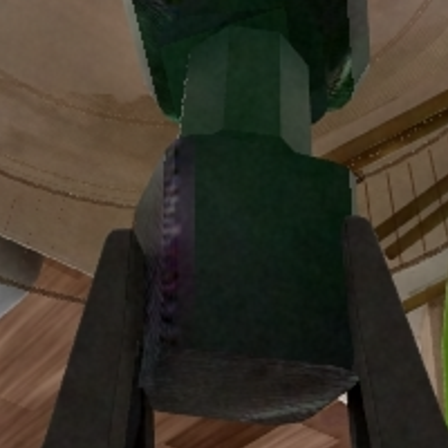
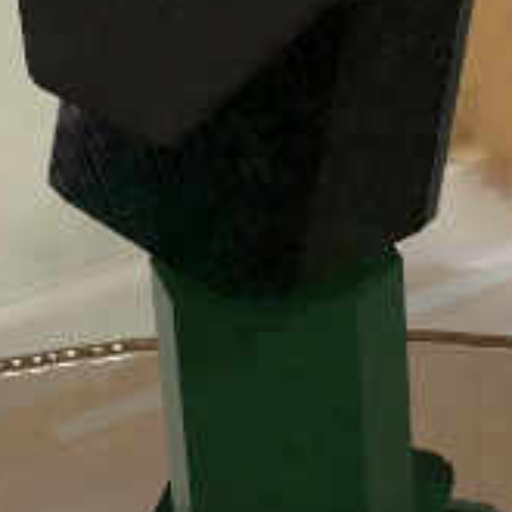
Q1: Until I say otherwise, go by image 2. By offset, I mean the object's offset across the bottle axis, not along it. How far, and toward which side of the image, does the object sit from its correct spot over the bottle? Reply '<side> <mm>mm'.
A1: left 2.5mm

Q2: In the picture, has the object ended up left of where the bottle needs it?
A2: Yes

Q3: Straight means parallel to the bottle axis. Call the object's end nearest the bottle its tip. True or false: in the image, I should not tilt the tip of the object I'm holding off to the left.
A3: True

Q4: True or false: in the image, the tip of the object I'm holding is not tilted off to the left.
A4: False

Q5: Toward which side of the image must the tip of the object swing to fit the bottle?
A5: Right

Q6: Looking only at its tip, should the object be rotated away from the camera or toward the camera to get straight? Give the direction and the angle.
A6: Toward the camera, 4°

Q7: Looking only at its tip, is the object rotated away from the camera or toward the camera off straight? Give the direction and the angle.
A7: Away from the camera, 4°

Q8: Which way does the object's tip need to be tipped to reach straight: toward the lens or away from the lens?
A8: Toward the lens, by 4°.

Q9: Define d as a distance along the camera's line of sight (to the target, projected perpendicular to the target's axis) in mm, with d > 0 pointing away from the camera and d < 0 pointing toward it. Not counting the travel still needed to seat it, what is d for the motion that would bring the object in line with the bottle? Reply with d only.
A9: -1.4

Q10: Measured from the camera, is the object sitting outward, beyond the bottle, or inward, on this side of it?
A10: Outward

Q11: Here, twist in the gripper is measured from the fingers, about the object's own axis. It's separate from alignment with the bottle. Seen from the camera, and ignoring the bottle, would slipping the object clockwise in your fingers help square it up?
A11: No
